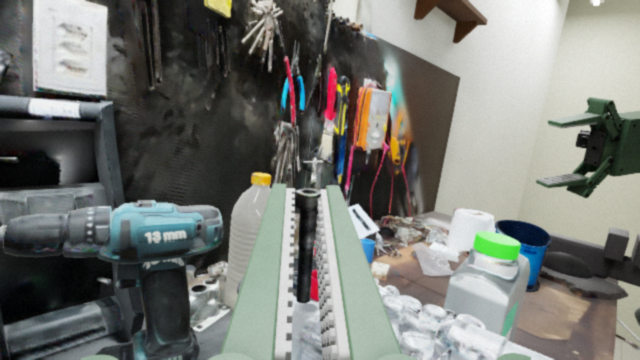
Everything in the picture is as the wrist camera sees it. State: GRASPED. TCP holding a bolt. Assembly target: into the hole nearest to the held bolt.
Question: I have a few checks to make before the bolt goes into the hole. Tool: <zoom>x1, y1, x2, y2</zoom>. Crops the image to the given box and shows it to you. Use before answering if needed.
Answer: <zoom>260, 210, 380, 330</zoom>
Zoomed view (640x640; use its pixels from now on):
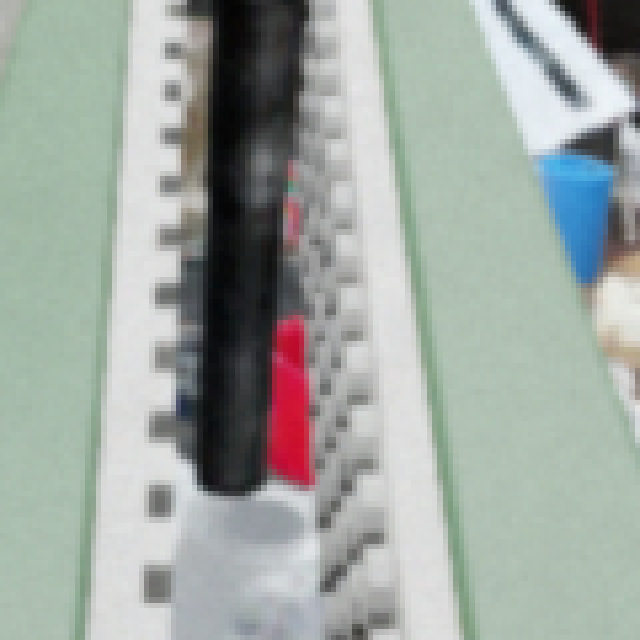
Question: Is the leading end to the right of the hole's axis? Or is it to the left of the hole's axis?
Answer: left
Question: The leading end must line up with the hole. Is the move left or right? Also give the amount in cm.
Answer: 0.26 cm right
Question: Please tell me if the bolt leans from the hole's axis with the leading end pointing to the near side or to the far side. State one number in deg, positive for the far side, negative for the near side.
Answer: +14.5
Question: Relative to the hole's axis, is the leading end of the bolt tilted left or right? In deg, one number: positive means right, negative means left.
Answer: +3.3
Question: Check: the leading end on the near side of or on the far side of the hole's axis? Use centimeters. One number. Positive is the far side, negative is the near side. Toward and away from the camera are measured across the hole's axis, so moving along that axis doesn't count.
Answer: +0.18
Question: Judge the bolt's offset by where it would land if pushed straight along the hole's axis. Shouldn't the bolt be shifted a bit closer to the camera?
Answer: Yes
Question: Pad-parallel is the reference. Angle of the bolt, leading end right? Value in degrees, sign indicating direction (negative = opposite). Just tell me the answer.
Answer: -0.3
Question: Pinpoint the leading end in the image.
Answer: (229, 487)
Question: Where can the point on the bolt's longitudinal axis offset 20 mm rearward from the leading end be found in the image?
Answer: (242, 270)
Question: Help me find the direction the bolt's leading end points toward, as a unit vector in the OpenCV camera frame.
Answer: [-0.06, 0.91, 0.42]
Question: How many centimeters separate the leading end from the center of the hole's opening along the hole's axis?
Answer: 0.11 cm
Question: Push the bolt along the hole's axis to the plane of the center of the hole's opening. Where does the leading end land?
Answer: (228, 501)
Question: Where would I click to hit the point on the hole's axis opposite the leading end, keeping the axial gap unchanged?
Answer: (263, 504)
